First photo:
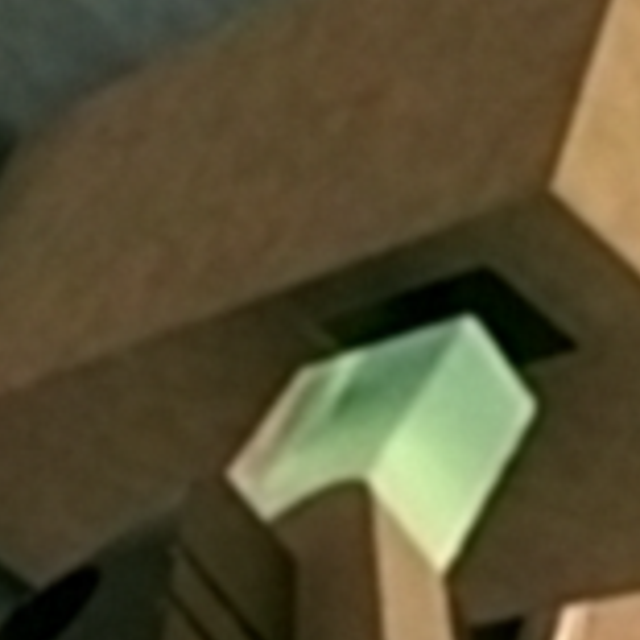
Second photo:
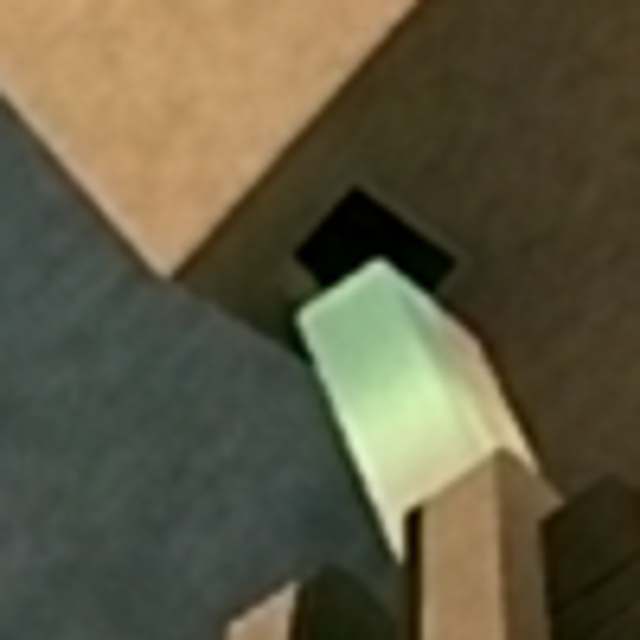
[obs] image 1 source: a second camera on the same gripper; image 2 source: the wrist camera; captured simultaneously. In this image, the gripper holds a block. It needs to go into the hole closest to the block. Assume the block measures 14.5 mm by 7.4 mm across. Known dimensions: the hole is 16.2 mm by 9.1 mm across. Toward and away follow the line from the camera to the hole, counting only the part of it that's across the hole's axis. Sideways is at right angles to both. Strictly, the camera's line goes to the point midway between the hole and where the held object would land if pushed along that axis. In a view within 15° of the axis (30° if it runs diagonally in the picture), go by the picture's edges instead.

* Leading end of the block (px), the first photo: (417, 386)
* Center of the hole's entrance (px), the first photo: (444, 335)
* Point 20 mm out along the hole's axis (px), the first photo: (345, 616)
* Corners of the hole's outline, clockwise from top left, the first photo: (313, 323), (487, 262), (583, 348), (407, 400)
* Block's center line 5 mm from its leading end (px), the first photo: (383, 439)
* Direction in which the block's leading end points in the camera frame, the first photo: [0.39, -0.50, 0.77]
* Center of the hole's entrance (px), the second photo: (367, 270)
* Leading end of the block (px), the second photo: (386, 325)
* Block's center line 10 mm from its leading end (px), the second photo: (435, 435)
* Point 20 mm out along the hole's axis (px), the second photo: (534, 445)
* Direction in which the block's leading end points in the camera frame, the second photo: [-0.31, -0.68, 0.67]
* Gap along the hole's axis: 5.3 mm
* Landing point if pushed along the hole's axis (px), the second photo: (344, 280)
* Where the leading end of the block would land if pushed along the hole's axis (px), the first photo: (441, 317)
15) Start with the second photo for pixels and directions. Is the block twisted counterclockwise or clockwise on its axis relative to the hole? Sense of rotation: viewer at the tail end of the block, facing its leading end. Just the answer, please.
Clockwise
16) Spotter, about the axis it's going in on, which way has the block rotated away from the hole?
Clockwise
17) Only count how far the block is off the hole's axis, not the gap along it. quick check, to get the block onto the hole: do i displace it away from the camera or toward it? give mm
away from the camera, 1.0 mm
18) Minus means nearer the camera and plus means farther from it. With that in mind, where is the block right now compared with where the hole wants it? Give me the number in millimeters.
-1.0 mm
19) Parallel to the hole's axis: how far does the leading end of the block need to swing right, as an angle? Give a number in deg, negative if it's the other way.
-16
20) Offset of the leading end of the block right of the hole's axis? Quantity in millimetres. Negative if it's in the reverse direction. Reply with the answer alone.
-1.7
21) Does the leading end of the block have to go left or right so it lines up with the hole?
Right
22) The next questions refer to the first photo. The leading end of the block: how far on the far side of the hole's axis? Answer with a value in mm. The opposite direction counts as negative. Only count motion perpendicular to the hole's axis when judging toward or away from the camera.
-1.9
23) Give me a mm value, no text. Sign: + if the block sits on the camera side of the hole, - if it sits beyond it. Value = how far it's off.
1.9
